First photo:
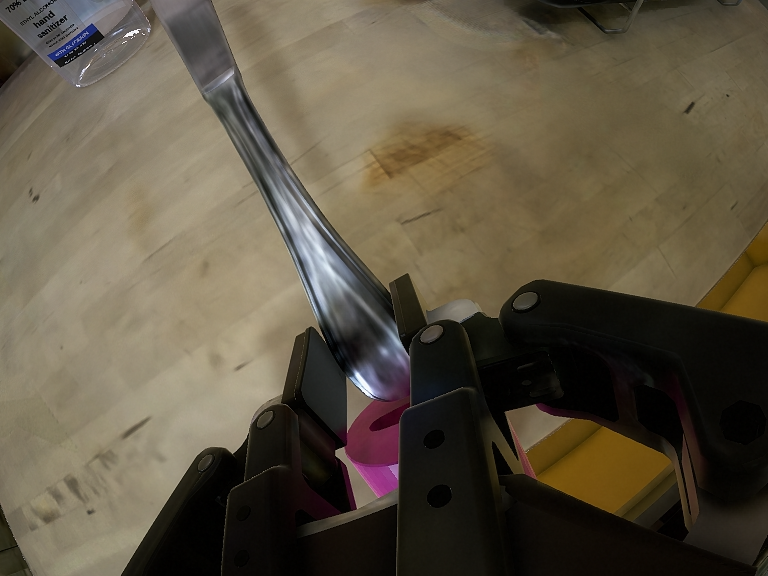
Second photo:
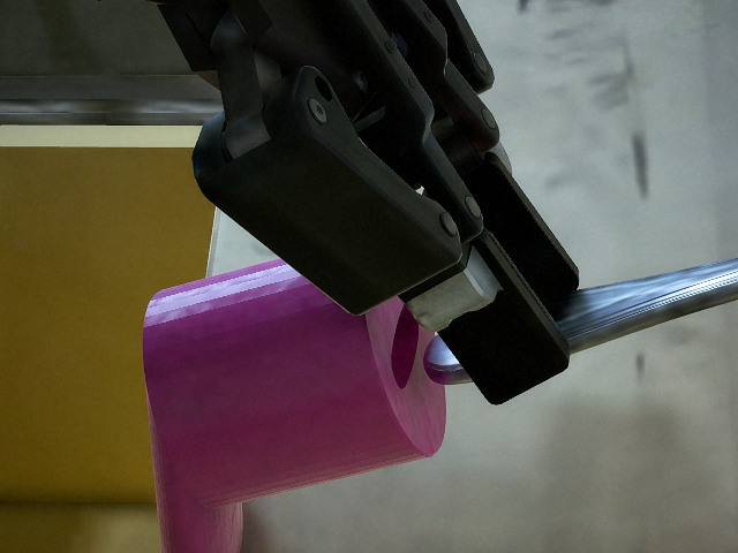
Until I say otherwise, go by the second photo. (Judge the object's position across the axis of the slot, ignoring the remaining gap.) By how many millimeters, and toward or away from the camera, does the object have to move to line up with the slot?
4 mm toward the camera.
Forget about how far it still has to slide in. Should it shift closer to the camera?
Yes
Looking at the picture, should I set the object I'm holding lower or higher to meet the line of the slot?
higher
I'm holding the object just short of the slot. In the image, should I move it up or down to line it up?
up
